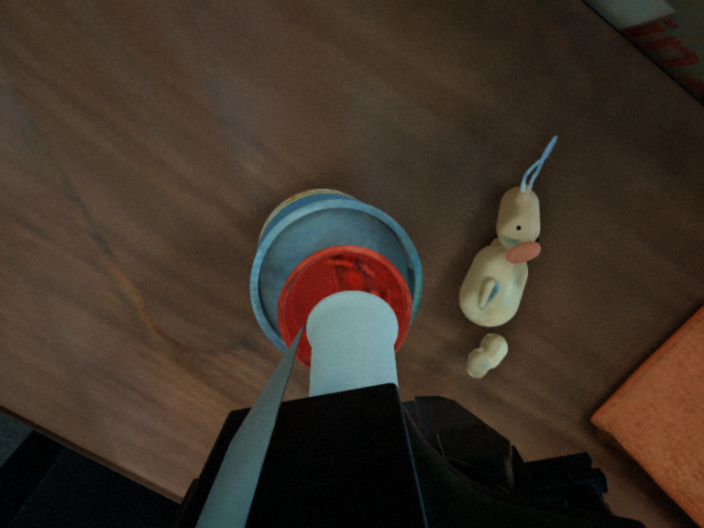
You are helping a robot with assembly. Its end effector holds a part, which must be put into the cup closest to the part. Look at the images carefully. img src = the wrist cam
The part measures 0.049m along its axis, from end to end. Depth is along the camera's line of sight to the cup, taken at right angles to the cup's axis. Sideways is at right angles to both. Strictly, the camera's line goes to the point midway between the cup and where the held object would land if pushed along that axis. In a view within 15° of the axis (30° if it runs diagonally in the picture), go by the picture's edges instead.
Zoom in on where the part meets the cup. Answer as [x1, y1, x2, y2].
[240, 210, 460, 430]
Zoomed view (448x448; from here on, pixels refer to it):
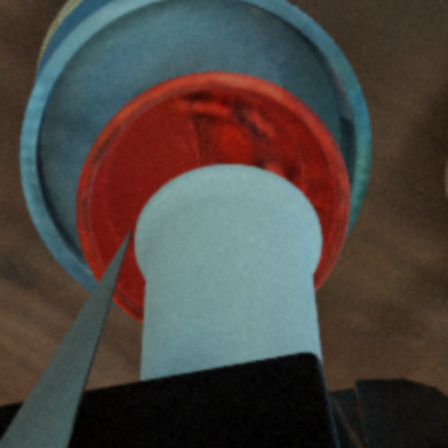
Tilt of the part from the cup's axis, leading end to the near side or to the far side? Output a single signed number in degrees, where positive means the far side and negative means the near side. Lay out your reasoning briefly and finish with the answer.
Leading end at (228, 238)
20 mm back along its center line: (230, 325)
If it were straight, that would be at (246, 280)
The difference has a component of 38.4 px to the far side
At about 6.63 px/mm, that's 38.4 / 6.63 = 5.8 mm
Its back end leans asin(5.8 / 20) = 17° that way, so its leading end points to the near side
Answer: -17
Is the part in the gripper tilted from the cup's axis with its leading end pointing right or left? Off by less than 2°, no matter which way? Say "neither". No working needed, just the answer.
right
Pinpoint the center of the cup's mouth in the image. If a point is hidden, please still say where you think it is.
(216, 210)
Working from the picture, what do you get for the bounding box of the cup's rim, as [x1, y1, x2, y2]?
[90, 87, 339, 329]
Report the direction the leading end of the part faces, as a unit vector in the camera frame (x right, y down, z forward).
[-0.02, -0.53, 0.85]
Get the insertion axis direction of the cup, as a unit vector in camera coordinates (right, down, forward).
[-0.13, -0.19, 0.97]
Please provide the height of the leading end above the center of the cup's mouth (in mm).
16.3 mm
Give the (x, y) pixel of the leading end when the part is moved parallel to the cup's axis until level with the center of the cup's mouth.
(215, 210)
